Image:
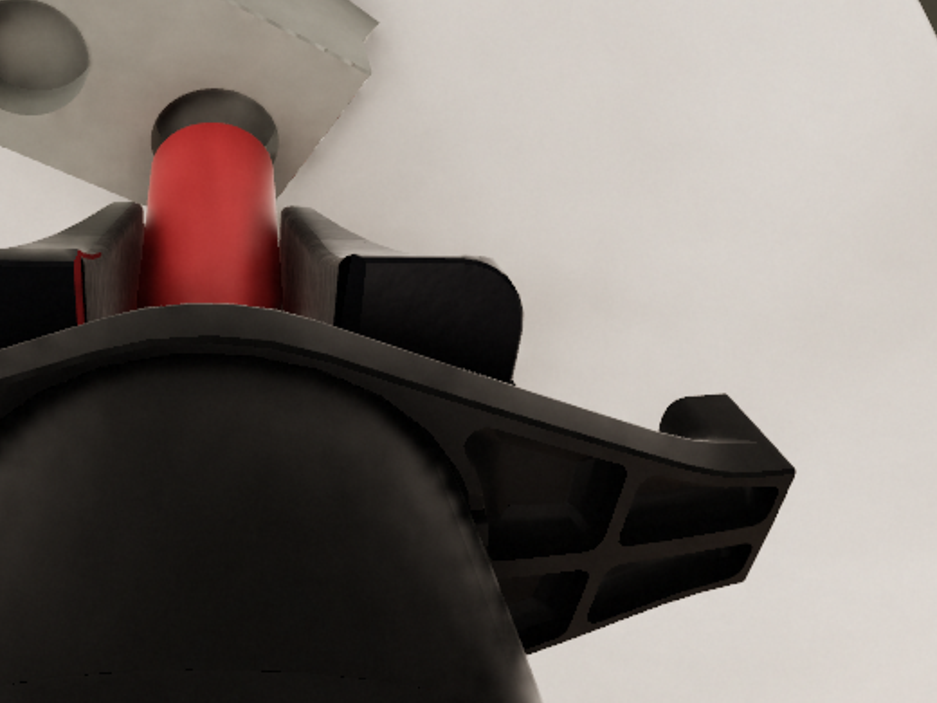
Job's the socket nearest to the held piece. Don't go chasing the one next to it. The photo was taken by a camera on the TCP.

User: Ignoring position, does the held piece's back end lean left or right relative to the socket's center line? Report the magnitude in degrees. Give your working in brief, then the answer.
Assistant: Leading end at (212, 172)
30 mm back along its center line: (210, 261)
If it were straight, that would be at (208, 261)
The difference has a component of 2.2 px right
At about 4.99 px/mm, that's 2.2 / 4.99 = 0.4 mm
Its back end leans asin(0.4 / 30) = 1° that way, so its leading end points left
Answer: right, 1°

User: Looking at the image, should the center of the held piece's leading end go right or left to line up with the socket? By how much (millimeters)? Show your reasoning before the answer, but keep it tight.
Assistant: Leading end at (212, 172), socket at (214, 143)
Gap along the axis ≈ 2.0 mm
Pushed straight in, it lands at (212, 166)
Its miss has a component of 1.2 px left
Scale that way ≈ 4.38 px/mm
Offset = 1.2 / 4.38 = 0.3 mm
Answer: right, 0.3 mm

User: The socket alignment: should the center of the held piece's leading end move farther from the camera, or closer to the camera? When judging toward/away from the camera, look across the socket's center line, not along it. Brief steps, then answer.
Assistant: Leading end at (212, 172), socket at (214, 143)
Gap along the axis ≈ 2.0 mm
Pushed straight in, it lands at (212, 166)
Its miss has a component of 23.4 px farther from the camera
Scale that way ≈ 3.56 px/mm
Offset = 23.4 / 3.56 = 6.6 mm
Answer: closer

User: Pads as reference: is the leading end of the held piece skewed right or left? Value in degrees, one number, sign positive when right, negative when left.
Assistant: 0

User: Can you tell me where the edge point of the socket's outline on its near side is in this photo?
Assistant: (217, 88)

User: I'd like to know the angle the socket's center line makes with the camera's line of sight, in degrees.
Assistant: 35°
